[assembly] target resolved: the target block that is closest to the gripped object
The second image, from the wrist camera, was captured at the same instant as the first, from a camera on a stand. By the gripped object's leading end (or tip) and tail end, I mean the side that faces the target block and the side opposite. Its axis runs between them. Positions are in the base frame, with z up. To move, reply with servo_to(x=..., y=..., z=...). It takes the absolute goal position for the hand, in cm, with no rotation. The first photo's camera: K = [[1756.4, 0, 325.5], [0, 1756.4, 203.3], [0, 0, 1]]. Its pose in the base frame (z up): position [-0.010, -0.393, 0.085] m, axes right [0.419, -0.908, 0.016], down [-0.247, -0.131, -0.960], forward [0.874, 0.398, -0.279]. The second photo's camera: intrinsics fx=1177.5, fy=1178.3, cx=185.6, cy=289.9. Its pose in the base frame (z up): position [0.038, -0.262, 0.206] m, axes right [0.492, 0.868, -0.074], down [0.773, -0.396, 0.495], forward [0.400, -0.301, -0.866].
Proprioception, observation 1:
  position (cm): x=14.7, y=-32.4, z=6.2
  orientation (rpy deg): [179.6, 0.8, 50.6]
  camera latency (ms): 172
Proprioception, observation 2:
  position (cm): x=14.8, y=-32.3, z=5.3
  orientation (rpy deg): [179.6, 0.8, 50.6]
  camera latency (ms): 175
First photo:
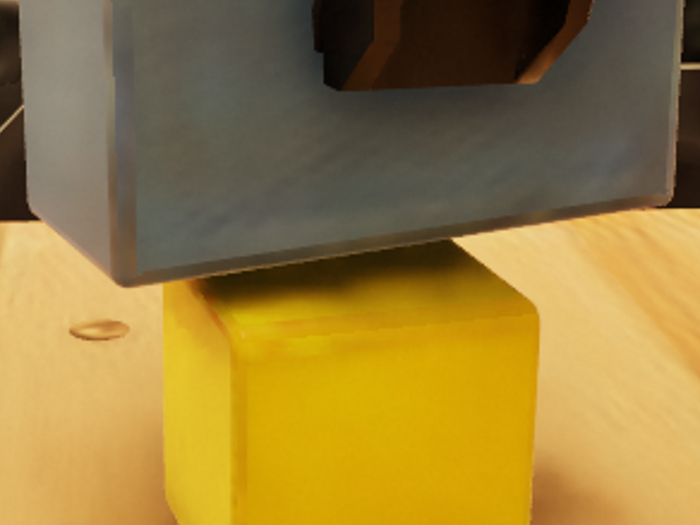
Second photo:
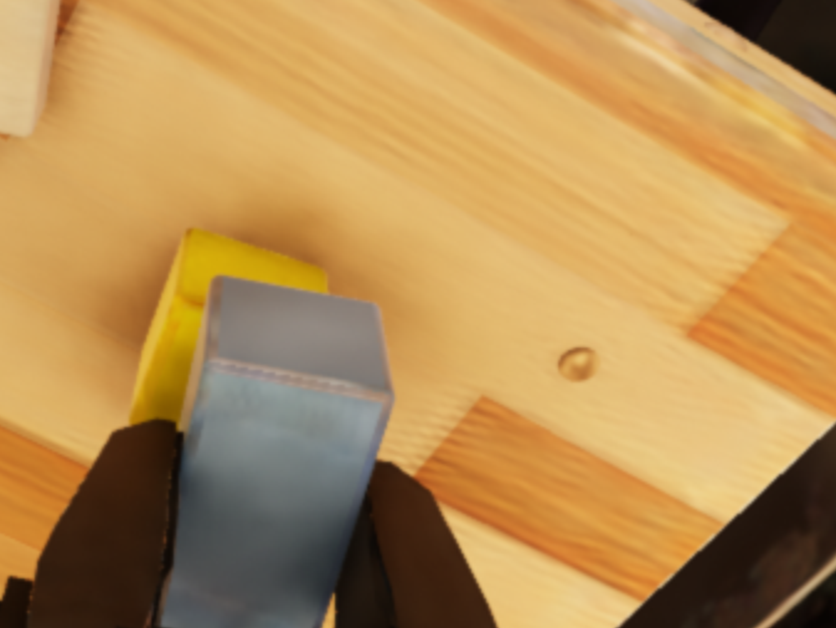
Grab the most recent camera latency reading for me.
175 ms
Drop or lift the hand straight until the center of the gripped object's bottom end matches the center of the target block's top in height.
servo_to(x=14.8, y=-32.3, z=4.9)
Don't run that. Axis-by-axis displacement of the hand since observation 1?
x=0.1, y=0.1, z=-0.9
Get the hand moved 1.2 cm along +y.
servo_to(x=14.8, y=-31.1, z=5.3)
